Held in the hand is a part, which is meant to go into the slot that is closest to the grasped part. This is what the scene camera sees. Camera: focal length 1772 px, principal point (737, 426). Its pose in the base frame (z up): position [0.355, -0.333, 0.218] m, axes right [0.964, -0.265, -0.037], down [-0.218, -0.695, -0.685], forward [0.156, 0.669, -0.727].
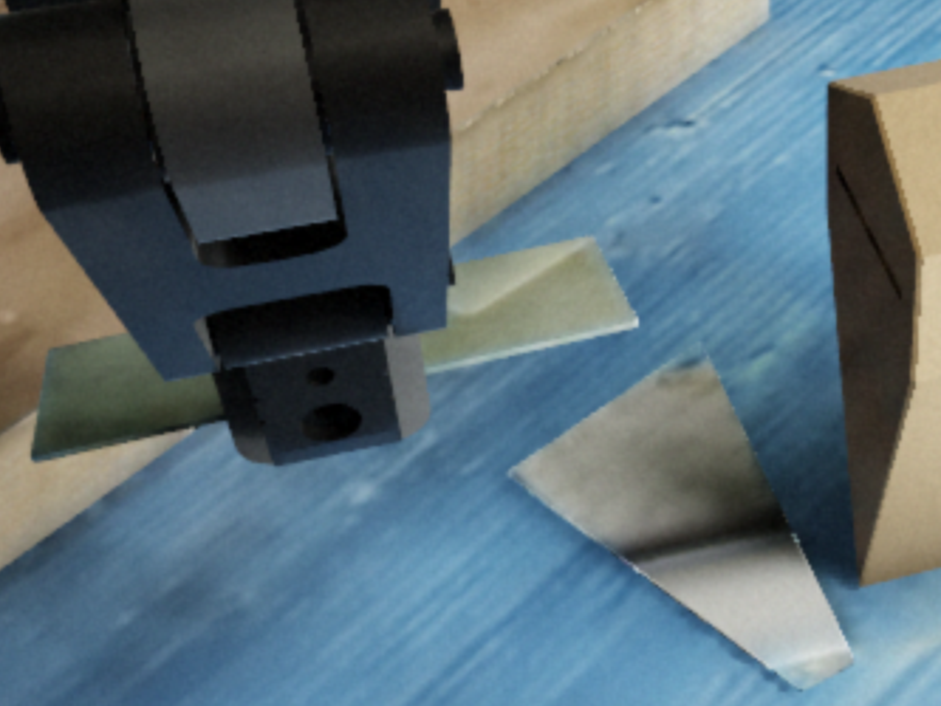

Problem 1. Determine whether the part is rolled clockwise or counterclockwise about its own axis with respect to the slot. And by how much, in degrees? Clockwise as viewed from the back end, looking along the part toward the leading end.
13.8° counterclockwise

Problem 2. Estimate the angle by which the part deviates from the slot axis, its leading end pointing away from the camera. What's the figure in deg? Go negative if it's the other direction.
+0.3

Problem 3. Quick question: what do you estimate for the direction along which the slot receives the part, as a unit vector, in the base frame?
[1.00, 0.00, 0.00]

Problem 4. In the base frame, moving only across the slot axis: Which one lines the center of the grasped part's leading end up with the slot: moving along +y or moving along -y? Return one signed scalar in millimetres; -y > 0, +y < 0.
+3.0

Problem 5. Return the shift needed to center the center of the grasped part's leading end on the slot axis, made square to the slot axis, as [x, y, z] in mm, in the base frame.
[0.0, -3.0, 2.1]

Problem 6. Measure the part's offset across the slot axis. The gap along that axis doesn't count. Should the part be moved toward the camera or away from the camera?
toward the camera

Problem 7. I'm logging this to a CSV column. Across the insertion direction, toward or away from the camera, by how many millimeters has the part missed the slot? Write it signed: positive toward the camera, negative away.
-3.6

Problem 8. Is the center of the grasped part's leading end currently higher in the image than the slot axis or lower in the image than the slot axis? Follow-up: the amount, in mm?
0.4 mm higher

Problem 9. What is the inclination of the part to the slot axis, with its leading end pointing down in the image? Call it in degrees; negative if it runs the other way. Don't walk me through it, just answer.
-0.4

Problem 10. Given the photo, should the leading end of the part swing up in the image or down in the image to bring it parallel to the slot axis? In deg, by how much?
0.4° down

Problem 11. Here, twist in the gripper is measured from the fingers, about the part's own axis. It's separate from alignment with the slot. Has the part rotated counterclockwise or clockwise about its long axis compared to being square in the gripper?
Counterclockwise

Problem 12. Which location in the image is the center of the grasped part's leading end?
(618, 278)

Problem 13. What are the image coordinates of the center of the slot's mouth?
(867, 229)

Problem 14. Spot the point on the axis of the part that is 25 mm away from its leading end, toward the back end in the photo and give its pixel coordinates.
(419, 321)

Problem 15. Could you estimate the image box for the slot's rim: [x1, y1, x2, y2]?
[836, 162, 901, 302]

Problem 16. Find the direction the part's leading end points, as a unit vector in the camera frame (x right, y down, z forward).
[0.96, -0.22, 0.16]

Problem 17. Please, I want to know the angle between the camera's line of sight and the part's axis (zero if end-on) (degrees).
83.5

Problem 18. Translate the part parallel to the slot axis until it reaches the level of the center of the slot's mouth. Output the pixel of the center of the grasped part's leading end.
(860, 227)

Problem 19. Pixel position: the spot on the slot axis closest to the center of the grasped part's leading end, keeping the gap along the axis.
(622, 281)

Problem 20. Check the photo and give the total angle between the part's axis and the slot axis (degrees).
0.4
